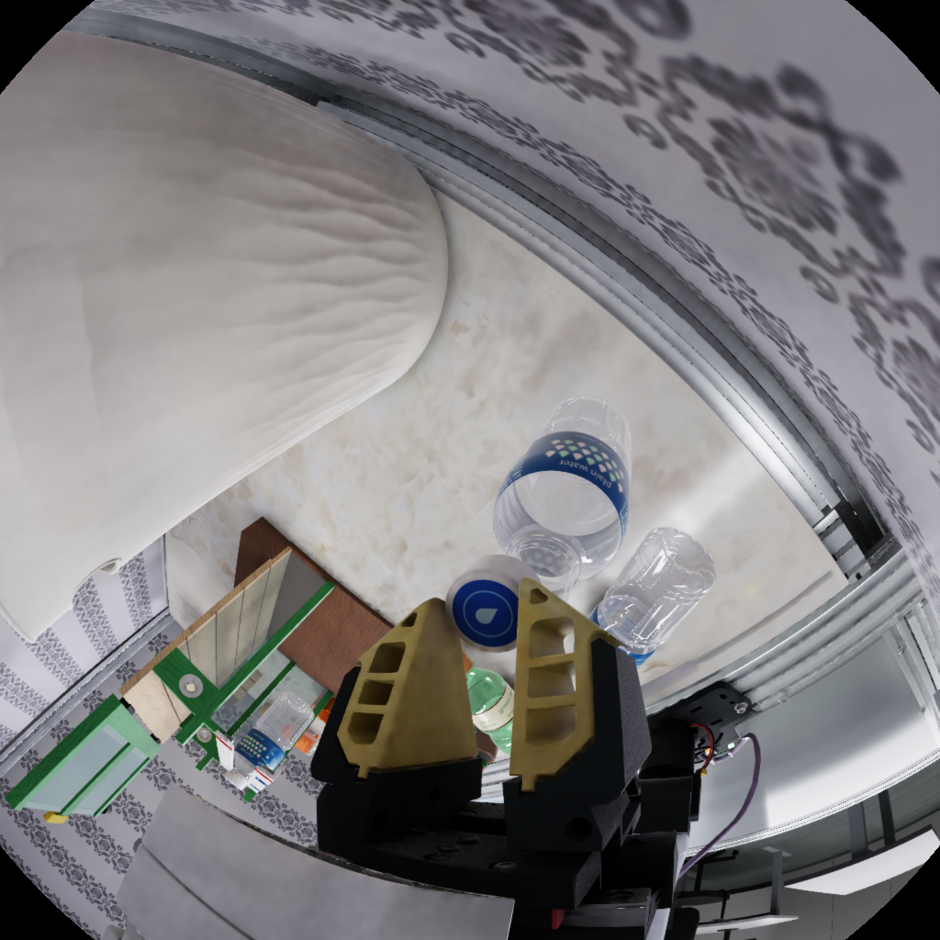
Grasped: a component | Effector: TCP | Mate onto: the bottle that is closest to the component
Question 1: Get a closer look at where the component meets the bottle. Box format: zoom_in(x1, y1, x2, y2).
zoom_in(410, 460, 640, 690)
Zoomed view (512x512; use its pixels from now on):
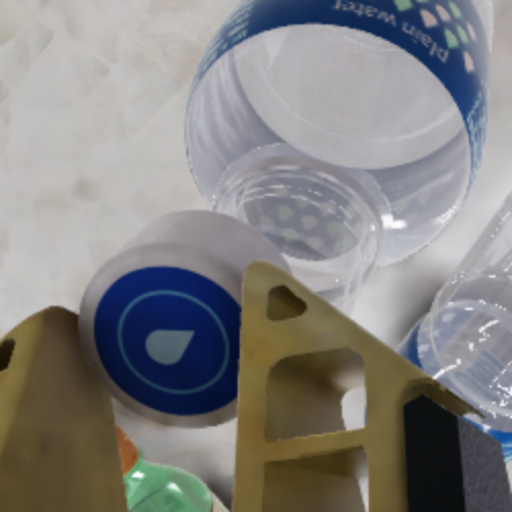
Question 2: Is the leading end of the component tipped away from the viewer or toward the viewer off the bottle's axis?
away
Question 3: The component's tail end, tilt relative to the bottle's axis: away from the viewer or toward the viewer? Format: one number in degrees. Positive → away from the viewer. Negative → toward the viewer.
-16
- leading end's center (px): (203, 301)
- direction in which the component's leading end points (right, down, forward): [0.36, -0.13, 0.92]
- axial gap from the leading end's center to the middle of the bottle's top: 8.0 mm
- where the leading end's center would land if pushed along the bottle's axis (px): (218, 270)
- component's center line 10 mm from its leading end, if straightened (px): (183, 343)
